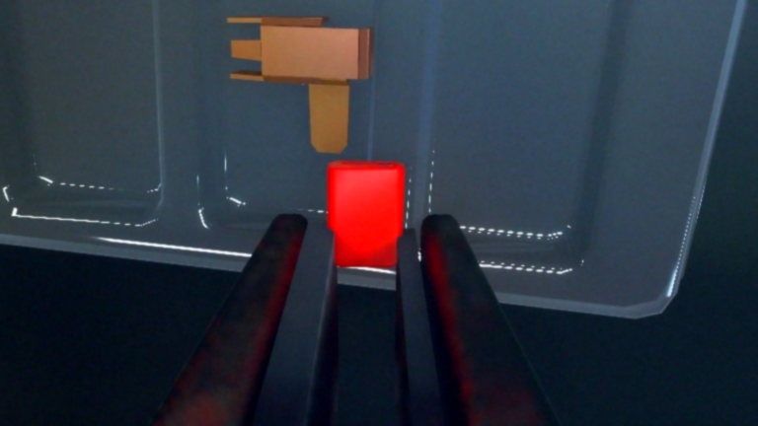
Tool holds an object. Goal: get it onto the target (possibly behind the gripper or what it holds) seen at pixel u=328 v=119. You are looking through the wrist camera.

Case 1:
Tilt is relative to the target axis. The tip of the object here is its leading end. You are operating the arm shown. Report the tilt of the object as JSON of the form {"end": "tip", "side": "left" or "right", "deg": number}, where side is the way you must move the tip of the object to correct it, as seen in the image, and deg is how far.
{"end": "tip", "side": "right", "deg": 8}
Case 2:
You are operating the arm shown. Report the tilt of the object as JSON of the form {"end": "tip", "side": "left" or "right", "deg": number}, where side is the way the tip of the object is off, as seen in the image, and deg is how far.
{"end": "tip", "side": "left", "deg": 8}
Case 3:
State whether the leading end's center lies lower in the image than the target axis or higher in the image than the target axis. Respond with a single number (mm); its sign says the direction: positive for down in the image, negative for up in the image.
9.0
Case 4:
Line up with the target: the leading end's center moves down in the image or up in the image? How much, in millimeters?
Up, 9.0 mm
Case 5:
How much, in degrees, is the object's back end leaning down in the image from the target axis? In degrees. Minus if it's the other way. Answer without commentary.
-2
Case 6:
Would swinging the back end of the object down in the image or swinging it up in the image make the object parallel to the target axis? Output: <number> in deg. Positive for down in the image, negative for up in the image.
2
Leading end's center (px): (365, 208)
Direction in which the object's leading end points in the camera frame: [0.00, -0.30, 0.95]
